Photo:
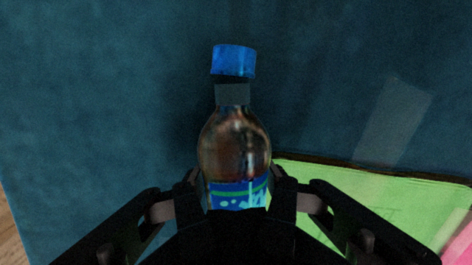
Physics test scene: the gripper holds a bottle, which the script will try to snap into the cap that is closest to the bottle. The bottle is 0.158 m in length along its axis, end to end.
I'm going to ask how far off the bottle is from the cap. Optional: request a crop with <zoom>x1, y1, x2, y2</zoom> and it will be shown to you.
<zoom>170, 60, 320, 210</zoom>
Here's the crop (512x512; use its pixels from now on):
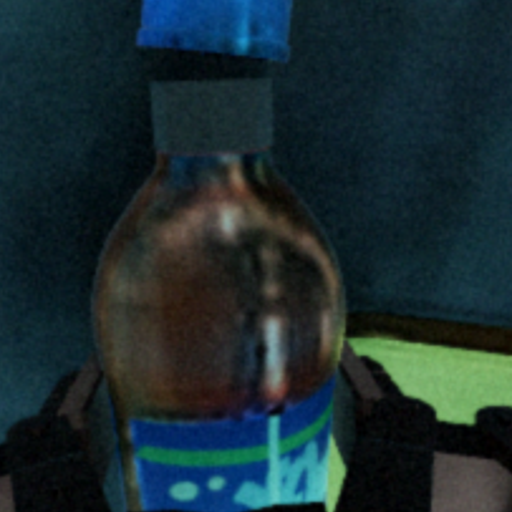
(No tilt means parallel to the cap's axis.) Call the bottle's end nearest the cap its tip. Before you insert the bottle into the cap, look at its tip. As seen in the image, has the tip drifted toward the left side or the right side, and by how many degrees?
The left side, 7 degrees
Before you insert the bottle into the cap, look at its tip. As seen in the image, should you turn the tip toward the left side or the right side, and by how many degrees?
The right side, 7 degrees
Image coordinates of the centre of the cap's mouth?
[213, 53]
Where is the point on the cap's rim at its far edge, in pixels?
[213, 55]
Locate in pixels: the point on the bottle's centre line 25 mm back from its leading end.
[215, 196]
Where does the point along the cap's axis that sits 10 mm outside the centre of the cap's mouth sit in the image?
[209, 103]
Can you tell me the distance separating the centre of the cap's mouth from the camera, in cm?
11.9 cm
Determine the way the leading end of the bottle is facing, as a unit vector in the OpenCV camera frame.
[-0.03, -0.95, -0.30]
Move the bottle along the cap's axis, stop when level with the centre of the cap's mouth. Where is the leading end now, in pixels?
[213, 53]
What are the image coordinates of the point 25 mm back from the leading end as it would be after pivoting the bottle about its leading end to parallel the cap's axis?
[201, 195]
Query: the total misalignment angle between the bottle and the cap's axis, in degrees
8°
